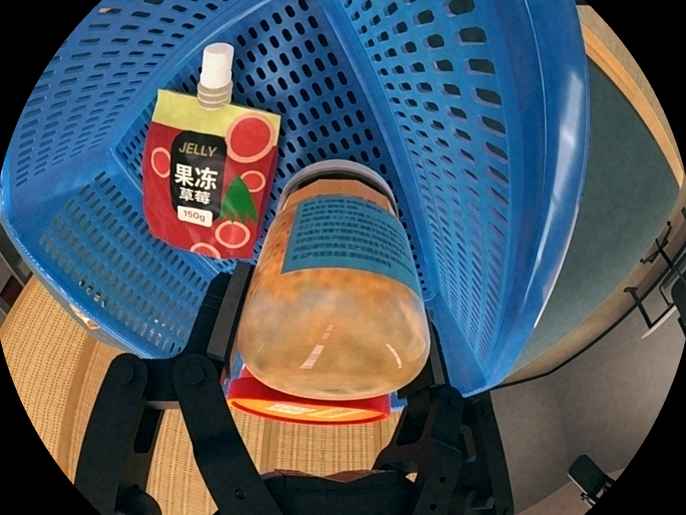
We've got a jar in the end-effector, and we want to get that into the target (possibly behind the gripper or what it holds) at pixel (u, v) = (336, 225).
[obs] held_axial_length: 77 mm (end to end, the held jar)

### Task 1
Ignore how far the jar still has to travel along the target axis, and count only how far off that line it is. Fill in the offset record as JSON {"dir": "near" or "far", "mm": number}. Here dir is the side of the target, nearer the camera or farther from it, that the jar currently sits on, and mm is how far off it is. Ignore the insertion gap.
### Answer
{"dir": "near", "mm": 4.0}
